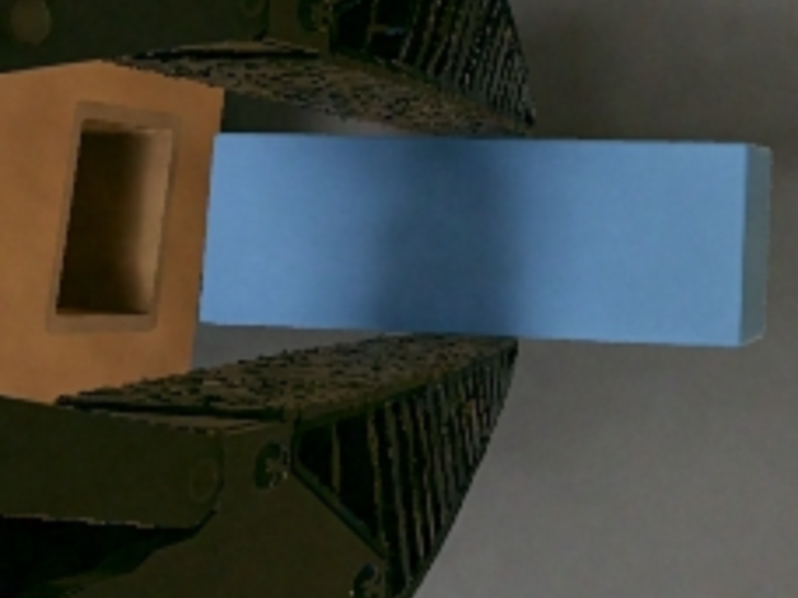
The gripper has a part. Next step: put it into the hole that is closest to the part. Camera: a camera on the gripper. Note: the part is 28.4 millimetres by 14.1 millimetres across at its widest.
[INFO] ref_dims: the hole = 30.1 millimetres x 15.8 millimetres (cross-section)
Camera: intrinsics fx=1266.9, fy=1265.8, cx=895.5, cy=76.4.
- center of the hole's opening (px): (117, 218)

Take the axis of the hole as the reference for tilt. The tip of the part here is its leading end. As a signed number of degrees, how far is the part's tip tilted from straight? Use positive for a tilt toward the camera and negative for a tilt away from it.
+12.4°

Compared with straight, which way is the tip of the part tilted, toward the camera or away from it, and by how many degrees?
Toward the camera, 12.4°

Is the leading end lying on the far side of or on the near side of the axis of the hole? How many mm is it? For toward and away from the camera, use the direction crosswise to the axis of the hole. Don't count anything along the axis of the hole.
5.0 mm to the far side

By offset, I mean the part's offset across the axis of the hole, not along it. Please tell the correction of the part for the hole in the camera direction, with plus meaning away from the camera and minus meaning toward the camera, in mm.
-5.0 mm
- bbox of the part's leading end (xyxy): [196, 132, 272, 323]
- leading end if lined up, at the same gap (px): (208, 221)
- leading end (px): (235, 226)
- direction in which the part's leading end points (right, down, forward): [-0.99, -0.01, 0.16]

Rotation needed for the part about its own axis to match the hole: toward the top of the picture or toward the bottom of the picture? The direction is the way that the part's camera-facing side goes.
up

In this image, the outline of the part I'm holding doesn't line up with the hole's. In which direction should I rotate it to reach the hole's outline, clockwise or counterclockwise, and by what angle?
Clockwise, 3.1°.
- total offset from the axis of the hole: 5.0 mm
